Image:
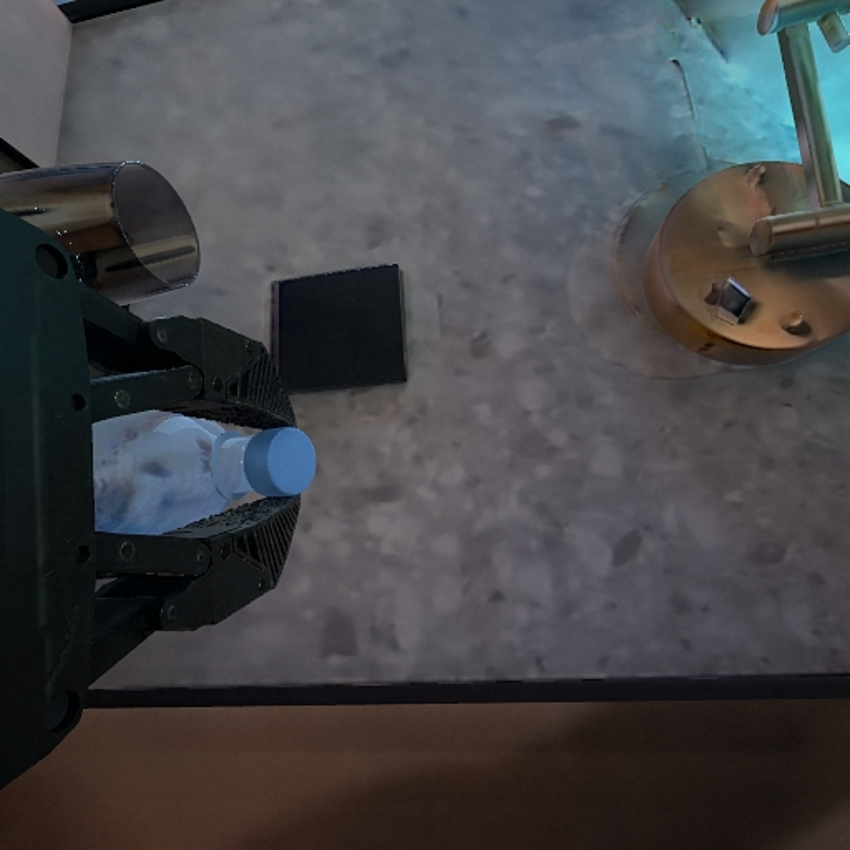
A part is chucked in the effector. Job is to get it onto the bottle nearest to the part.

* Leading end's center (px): (270, 462)
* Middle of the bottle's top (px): (255, 463)
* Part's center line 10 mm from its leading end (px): (287, 461)
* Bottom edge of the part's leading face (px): (273, 496)
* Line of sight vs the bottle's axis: 60.3 degrees
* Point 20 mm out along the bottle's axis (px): (297, 459)
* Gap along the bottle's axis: 7.0 mm
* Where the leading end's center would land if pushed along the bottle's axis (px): (256, 464)
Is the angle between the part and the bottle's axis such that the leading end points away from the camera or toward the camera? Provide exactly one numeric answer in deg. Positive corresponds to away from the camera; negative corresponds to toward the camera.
+18.3
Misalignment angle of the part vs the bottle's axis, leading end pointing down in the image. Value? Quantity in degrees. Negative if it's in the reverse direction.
-0.4
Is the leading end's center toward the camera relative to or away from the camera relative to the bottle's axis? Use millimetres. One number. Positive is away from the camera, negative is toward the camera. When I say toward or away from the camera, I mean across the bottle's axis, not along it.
+0.4
